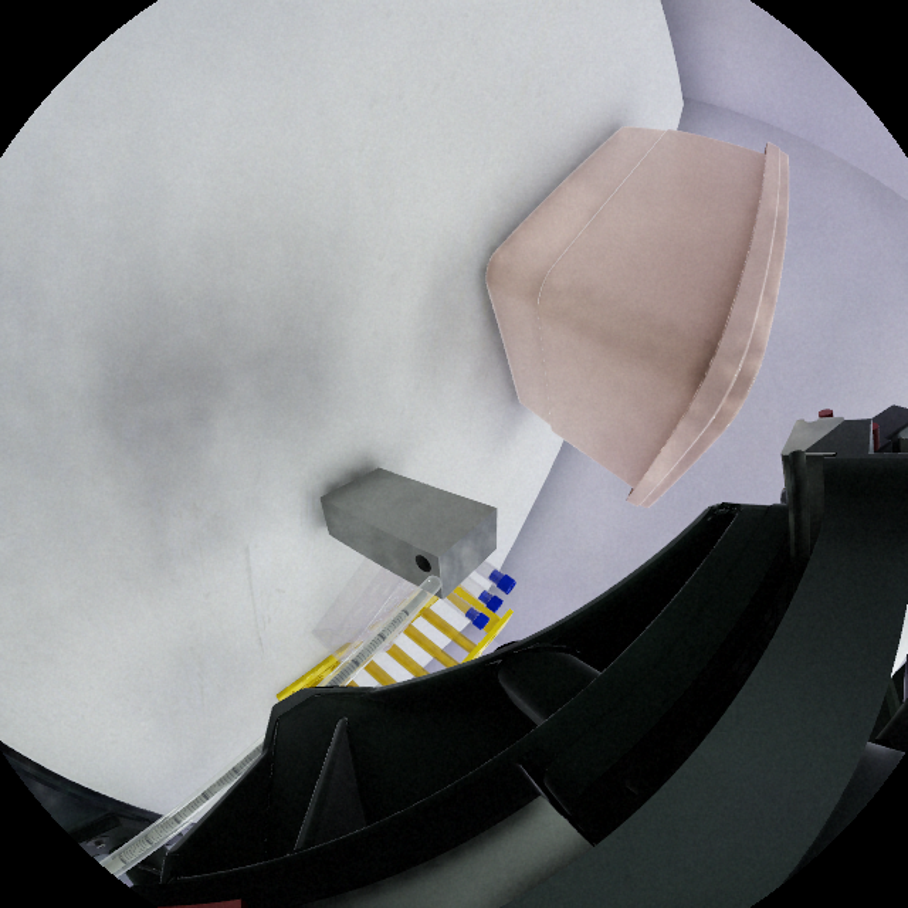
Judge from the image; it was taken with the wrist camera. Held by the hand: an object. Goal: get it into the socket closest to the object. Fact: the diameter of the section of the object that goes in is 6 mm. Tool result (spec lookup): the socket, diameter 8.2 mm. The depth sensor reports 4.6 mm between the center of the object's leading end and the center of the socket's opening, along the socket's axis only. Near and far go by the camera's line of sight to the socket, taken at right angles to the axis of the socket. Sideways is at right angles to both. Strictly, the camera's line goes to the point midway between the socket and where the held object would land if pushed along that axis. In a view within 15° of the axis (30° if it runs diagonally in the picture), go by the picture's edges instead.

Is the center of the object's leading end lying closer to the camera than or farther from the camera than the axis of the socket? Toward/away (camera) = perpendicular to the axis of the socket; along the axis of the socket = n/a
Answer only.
closer

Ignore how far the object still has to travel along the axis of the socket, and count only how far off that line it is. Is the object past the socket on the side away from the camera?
No

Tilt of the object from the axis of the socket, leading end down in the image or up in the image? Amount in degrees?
4.8° up

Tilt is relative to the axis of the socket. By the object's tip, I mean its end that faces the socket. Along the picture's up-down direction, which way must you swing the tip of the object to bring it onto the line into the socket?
Downward

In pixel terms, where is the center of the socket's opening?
[423, 563]

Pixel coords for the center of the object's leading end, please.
[437, 579]

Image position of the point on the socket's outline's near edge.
[427, 559]

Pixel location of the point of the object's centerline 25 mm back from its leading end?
[394, 623]

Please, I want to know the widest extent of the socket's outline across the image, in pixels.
21

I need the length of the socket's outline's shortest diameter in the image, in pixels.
11

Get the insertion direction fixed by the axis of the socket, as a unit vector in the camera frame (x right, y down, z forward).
[0.60, -0.35, 0.72]

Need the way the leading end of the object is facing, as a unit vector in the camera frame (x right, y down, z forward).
[0.54, -0.39, 0.75]

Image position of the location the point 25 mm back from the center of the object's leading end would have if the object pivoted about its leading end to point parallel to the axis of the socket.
[390, 619]

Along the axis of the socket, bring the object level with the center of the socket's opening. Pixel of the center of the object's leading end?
[444, 572]
